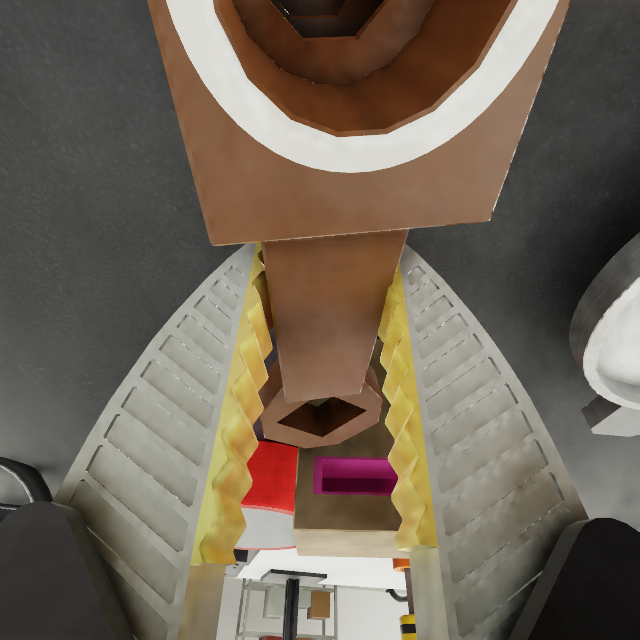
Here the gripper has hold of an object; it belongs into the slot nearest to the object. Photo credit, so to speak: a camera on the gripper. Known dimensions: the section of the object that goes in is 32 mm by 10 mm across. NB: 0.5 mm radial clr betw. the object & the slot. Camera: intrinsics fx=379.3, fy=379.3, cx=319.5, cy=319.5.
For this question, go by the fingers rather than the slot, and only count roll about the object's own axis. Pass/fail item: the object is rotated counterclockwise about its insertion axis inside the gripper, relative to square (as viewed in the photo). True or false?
True

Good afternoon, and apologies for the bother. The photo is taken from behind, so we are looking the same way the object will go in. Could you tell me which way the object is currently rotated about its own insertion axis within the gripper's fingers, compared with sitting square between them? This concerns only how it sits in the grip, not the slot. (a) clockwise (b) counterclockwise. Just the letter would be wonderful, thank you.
b

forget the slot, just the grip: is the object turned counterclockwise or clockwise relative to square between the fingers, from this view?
counterclockwise

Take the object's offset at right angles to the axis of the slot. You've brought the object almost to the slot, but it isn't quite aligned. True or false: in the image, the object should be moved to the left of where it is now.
False

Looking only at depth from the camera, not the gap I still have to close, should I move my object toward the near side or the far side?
Toward the near side.

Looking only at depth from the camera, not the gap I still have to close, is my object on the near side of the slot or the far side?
It's on the far side.

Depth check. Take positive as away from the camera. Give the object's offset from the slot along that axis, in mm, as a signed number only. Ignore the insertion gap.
+2.4

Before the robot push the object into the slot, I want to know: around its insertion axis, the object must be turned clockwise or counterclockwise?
Clockwise
